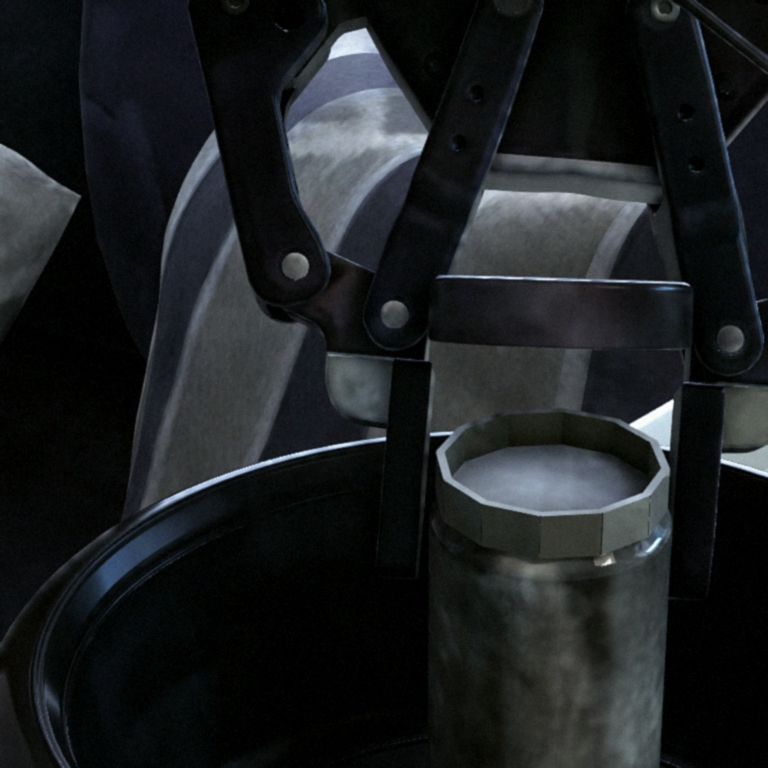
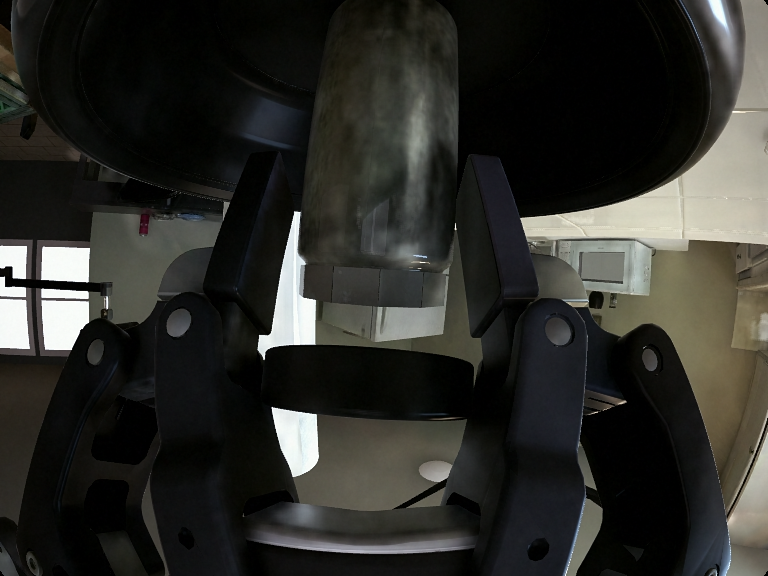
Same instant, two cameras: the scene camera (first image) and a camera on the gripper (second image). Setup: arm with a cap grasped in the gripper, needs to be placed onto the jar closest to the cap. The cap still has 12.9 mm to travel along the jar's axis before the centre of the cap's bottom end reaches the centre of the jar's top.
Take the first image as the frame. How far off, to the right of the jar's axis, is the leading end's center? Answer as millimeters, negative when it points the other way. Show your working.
Leading end at (559, 344), jar at (552, 459)
Gap along the axis ≈ 12.9 mm
Pushed straight on, it lands at (557, 412)
Its miss has a component of 3.4 px right
Scale that way ≈ 5.94 px/mm
Offset = 3.4 / 5.94 = 0.6 mm
Final answer: +0.6
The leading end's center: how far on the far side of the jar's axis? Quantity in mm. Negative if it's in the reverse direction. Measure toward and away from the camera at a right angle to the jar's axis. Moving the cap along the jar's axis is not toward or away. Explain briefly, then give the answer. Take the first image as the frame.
The first image: leading end at (559, 344), jar at (552, 459)
The second image: leading end at (369, 364), jar at (372, 298)
Let g be the gap along the axis, d the offset away from the first image's camera, and s the offset to the right in the first image
s ≈ 0.6 mm
In the first image it looks 19.6 mm out along the axis: 0.89 g + 0.46 d = 19.6
In the second image it looks 14.3 mm out along the axis: 1.0 g + 0.08 d = 14.3
Solving: g = 12.9 mm, d = 17.7 mm
Final answer: +17.7
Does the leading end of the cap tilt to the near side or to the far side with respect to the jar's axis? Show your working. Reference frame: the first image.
If it were straight, the cap would be seen about 65° from end-on
It's seen about 88° from end-on
Its back end leans 88 - 65 = 23° to the far side, so its leading end points to the near side
Final answer: Near side
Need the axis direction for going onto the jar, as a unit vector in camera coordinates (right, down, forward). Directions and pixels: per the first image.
[0.00, 0.90, 0.44]
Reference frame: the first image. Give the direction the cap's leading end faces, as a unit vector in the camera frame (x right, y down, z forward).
[-0.03, 1.00, 0.05]
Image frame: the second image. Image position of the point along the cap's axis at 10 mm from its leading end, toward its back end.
(366, 410)
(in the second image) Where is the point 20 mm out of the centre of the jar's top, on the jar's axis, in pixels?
(367, 371)
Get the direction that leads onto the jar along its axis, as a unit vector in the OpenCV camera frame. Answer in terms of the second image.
[0.07, -1.00, -0.05]
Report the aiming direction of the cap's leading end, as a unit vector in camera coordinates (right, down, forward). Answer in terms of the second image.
[0.06, -0.93, 0.35]
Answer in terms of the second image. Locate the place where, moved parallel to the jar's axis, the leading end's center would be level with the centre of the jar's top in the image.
(373, 305)
